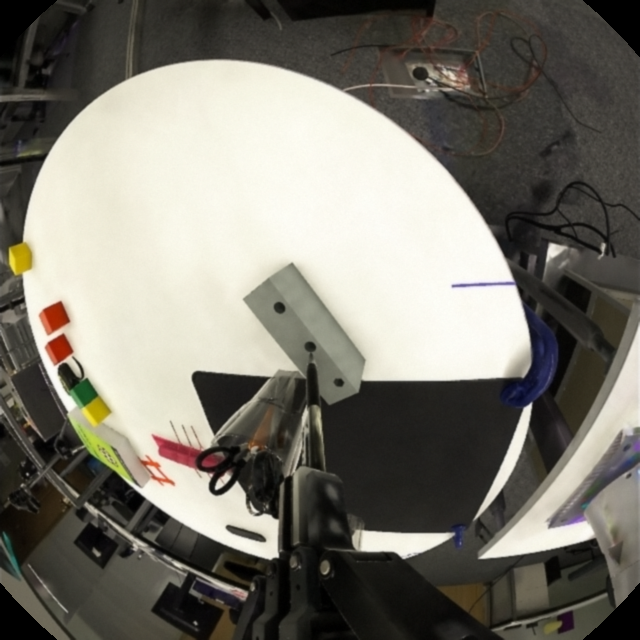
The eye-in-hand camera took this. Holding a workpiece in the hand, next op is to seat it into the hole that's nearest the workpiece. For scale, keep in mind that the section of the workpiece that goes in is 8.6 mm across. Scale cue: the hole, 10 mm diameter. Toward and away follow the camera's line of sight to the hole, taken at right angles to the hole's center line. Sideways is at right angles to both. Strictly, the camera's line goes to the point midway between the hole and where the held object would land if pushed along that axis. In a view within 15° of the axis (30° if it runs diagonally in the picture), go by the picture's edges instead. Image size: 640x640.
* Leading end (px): (311,353)
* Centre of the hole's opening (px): (310,346)
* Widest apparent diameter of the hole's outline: 12 px
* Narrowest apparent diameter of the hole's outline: 10 px
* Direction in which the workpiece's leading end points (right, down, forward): [-0.05, -0.40, 0.91]
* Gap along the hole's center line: 5 mm
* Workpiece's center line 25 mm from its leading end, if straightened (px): (301,370)
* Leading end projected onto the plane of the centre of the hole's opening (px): (312,350)

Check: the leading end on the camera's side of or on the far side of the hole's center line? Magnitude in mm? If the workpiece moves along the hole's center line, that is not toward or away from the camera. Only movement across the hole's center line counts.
Far side, 2 mm

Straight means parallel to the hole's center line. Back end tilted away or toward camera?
toward

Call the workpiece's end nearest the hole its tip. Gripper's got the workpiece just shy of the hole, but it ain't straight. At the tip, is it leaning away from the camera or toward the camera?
Away

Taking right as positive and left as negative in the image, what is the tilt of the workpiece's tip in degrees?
-15°

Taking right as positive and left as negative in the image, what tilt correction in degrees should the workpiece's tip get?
15°

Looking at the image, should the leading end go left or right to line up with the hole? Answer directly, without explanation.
Left

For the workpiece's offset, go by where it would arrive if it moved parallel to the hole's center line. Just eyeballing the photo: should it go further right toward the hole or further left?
It should go further left.
